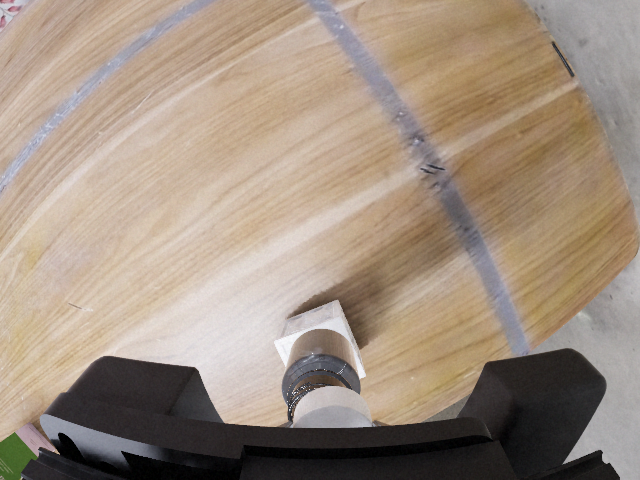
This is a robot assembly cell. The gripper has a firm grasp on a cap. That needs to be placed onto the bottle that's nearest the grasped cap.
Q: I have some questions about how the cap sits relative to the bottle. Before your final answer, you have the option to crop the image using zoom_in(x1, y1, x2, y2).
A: zoom_in(250, 310, 420, 480)
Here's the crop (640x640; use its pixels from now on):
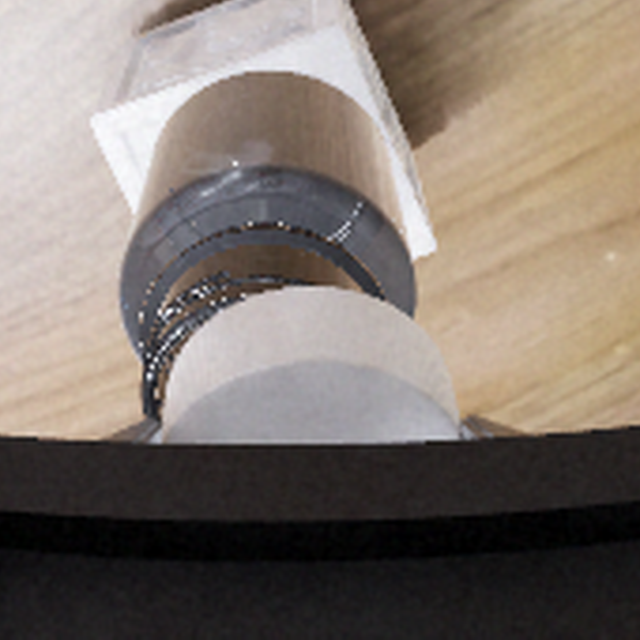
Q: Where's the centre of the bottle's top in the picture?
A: (263, 402)
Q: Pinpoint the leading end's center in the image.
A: (309, 407)
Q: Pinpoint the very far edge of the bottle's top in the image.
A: (264, 497)
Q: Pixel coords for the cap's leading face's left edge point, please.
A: (165, 406)
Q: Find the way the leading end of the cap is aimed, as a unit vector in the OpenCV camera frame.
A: [0.01, -0.04, 1.00]
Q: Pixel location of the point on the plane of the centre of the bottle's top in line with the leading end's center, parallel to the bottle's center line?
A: (309, 390)
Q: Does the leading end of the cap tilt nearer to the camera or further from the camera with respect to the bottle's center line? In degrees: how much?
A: Further, 0.8°
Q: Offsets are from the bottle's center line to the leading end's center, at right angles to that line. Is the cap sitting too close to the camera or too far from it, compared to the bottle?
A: Too close
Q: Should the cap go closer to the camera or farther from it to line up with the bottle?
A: Farther
